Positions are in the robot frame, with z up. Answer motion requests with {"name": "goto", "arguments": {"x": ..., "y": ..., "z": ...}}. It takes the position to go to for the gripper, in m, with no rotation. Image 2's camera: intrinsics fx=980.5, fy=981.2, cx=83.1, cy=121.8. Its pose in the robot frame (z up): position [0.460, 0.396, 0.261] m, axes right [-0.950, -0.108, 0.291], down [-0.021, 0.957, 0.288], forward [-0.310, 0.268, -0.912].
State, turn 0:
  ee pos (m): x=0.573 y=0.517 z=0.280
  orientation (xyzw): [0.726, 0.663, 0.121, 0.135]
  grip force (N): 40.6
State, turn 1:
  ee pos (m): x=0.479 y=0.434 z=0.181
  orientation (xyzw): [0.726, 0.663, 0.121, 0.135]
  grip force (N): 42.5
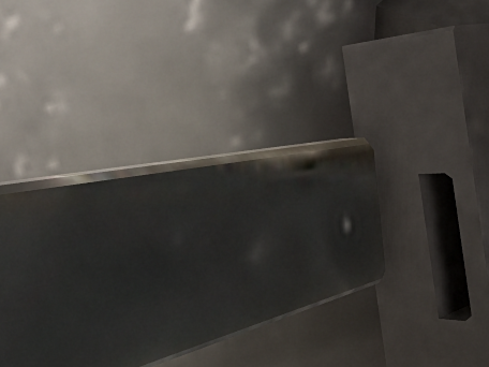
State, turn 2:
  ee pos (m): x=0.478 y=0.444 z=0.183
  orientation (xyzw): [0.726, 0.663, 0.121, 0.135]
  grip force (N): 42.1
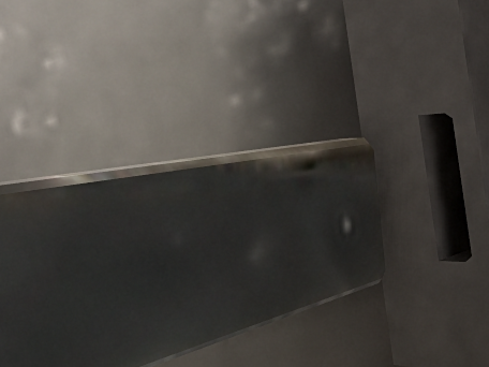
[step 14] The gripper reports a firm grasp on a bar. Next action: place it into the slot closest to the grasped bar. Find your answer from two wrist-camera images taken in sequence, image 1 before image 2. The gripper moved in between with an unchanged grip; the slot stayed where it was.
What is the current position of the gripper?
x=0.478 y=0.444 z=0.183
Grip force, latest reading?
42.1 N
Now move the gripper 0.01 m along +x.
{"name": "goto", "arguments": {"x": 0.488, "y": 0.444, "z": 0.183}}
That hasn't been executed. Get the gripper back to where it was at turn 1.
{"name": "goto", "arguments": {"x": 0.479, "y": 0.434, "z": 0.181}}
